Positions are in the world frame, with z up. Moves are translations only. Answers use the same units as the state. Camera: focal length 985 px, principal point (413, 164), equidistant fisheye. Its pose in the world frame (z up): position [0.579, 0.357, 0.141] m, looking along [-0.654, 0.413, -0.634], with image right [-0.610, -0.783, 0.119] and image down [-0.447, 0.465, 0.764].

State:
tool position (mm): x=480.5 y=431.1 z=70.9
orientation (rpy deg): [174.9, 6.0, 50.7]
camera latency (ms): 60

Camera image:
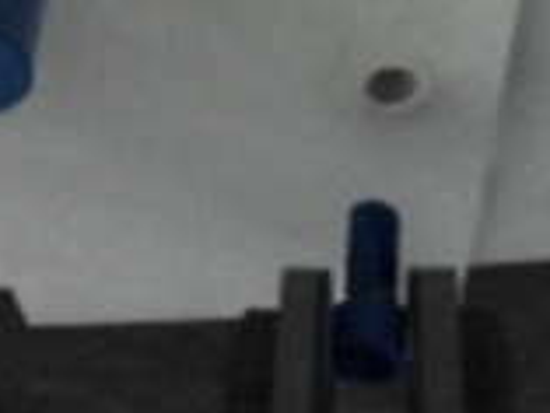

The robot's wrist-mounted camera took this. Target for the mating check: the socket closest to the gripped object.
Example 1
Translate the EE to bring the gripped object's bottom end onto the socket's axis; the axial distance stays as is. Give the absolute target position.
x=474.7 y=428.3 z=70.9
